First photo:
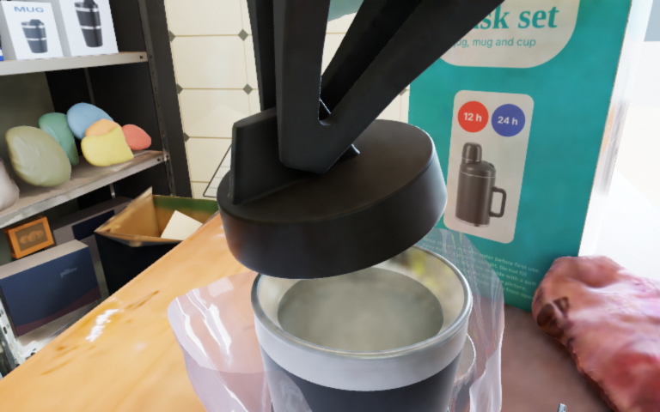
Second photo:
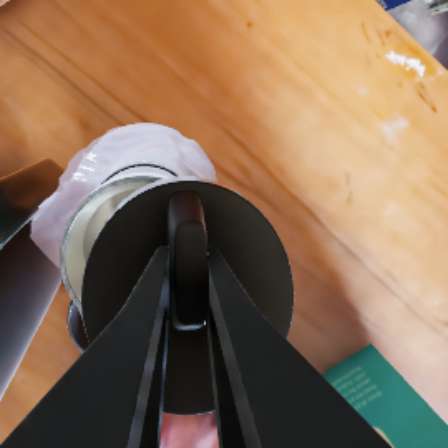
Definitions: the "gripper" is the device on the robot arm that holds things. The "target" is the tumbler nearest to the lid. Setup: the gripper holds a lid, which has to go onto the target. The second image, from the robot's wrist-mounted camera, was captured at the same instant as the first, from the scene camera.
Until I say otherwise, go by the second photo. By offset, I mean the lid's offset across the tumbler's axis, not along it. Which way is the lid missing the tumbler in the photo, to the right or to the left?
It's missing it to the right.
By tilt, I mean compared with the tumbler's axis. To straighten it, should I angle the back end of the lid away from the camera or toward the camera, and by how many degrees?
Away from the camera, 14.3 degrees
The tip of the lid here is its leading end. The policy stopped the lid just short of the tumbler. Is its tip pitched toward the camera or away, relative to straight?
Its tip is pitched away from the camera.
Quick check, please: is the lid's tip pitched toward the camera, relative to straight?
No
